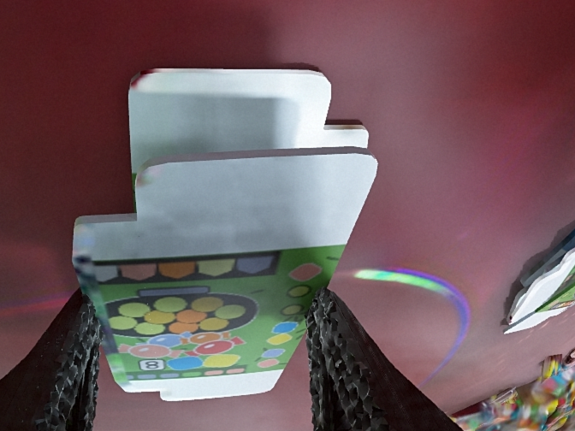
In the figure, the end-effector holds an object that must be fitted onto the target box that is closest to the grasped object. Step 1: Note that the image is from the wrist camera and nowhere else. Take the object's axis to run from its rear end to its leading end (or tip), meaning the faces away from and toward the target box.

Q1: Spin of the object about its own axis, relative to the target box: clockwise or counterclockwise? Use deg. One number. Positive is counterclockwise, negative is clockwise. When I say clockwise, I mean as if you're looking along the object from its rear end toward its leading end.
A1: 1
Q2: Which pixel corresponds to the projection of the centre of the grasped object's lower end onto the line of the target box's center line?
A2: (249, 318)
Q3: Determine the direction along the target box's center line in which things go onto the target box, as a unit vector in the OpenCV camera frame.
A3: [-0.12, -0.61, 0.79]
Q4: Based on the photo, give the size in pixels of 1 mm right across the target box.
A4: 3.3
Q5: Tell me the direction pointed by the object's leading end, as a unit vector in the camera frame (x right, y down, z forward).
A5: [-0.12, -0.66, 0.74]
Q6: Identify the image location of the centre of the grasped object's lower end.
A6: (206, 327)
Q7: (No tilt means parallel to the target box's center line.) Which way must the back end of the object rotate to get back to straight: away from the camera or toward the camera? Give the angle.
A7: Toward the camera, 4°
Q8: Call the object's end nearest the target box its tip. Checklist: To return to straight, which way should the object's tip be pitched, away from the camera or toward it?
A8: The tip should be pitched 4° away from the camera.
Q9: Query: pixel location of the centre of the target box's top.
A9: (238, 267)
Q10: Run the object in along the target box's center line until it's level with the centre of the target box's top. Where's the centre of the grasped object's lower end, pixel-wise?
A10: (199, 276)
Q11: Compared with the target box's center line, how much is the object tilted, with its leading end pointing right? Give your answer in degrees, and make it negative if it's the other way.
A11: 1
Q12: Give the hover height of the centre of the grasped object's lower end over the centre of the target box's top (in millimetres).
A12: 18
